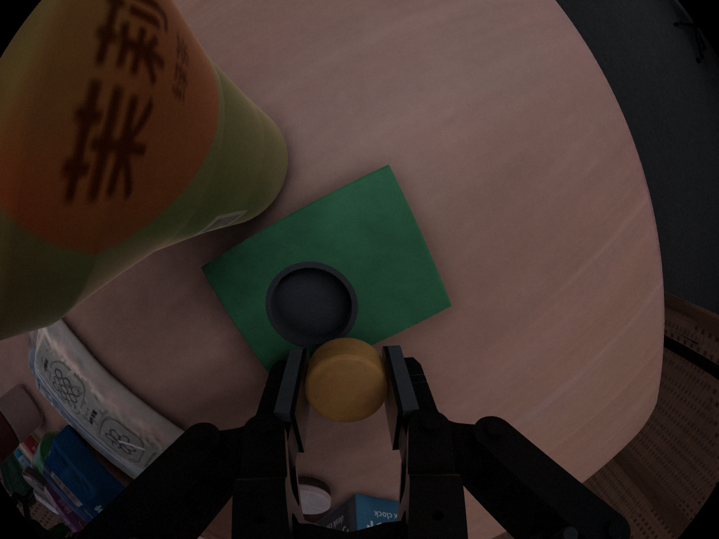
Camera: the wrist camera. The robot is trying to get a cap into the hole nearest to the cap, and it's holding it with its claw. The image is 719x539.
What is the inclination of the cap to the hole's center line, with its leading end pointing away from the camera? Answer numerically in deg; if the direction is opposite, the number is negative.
5
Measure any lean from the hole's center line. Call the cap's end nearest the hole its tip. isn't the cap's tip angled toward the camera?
no
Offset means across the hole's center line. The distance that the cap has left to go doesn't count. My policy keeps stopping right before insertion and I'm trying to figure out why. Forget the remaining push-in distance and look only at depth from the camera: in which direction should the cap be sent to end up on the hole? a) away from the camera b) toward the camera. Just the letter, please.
b
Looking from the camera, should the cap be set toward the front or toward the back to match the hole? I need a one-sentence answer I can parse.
It should be set toward the front.
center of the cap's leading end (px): (346, 370)
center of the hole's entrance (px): (310, 307)
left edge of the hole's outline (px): (270, 302)
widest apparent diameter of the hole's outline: 82 px
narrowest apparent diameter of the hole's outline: 75 px
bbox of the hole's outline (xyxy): [271, 267, 352, 344]
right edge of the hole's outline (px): (351, 312)
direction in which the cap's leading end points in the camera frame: [-0.04, -0.16, 0.99]
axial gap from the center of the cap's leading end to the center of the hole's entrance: 16.3 mm
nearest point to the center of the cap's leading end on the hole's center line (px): (306, 323)
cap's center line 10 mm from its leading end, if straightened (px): (346, 384)
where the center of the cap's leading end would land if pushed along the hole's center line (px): (345, 351)
